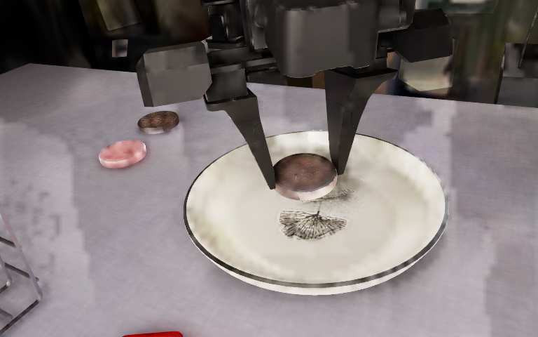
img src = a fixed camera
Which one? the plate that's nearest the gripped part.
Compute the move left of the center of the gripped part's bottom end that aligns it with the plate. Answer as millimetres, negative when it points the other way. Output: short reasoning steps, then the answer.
Bottom at [303, 179], plate at [310, 189]
Gap along the axis ≈ 2.9 mm
Pushed straight in, it lands at [303, 182]
Its miss has a component of 6.4 px left
Scale that way ≈ 1.42 px/mm
Offset = 6.4 / 1.42 = 4.5 mm
=> -4.5

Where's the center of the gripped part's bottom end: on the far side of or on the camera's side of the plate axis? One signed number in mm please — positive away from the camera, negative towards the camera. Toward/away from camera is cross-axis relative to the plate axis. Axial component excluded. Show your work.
Bottom at [303, 179], plate at [310, 189]
Gap along the axis ≈ 2.9 mm
Pushed straight in, it lands at [303, 182]
Its miss has a component of 6.8 px away from the camera
Scale that way ≈ 0.81 px/mm
Offset = 6.8 / 0.81 = 8.4 mm
=> 8.4

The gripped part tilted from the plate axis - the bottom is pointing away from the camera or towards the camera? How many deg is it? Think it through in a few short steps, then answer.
If it were straight, the gripped part would be seen about 56° from end-on
It's seen about 51° from end-on
Its rear end leans 56 - 51 = 5° towards the camera, so its bottom points away from the camera
=> 5 degrees away

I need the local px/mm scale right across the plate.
1.4

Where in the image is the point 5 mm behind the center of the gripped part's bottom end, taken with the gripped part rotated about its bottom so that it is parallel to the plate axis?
[303, 173]
